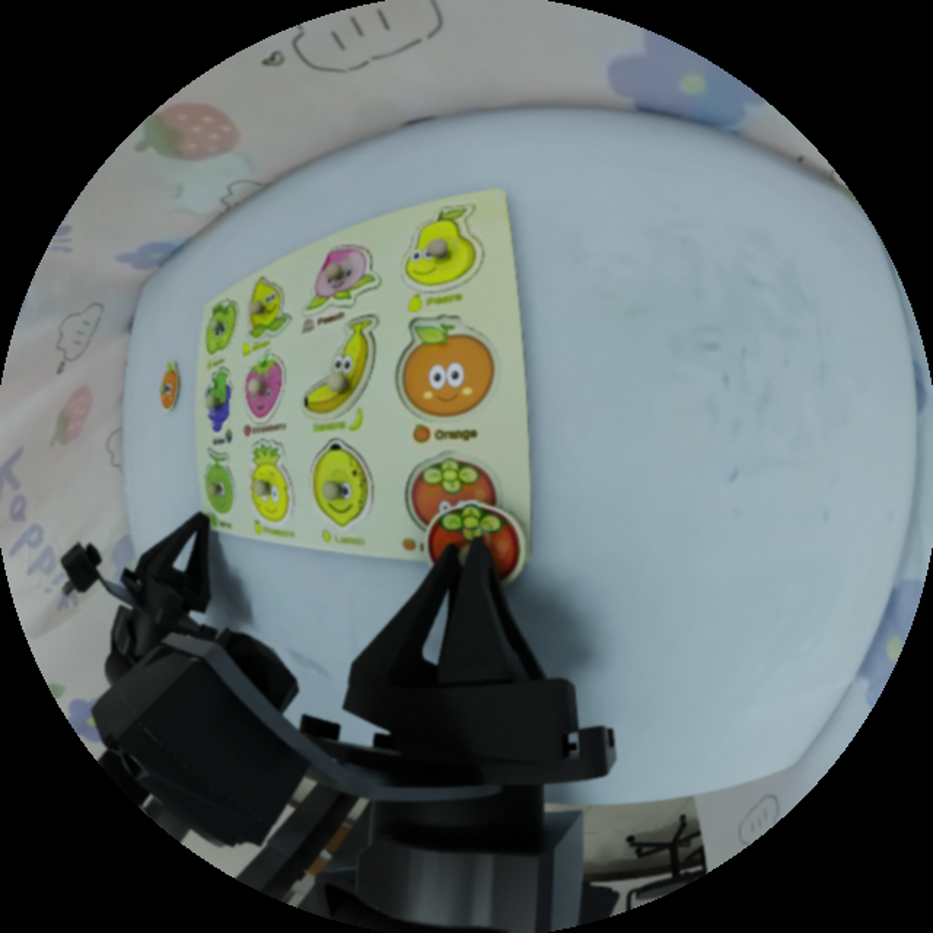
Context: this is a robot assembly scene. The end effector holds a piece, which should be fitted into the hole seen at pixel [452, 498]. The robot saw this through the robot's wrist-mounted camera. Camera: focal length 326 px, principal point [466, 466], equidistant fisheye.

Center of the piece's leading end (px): [474, 546]
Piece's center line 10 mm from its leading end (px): [467, 550]
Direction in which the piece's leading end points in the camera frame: [0.33, 0.03, 0.94]
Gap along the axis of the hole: 0.008 m
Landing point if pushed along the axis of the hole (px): [477, 542]
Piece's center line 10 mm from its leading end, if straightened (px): [469, 553]

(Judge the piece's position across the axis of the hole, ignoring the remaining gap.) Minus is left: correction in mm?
-14 mm

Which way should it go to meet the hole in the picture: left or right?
Left

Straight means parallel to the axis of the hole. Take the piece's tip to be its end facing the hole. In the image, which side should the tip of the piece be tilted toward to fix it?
Left

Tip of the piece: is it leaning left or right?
Right.

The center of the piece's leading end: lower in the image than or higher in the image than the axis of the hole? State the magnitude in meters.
Lower, 0.023 m

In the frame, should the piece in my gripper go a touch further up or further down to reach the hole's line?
up
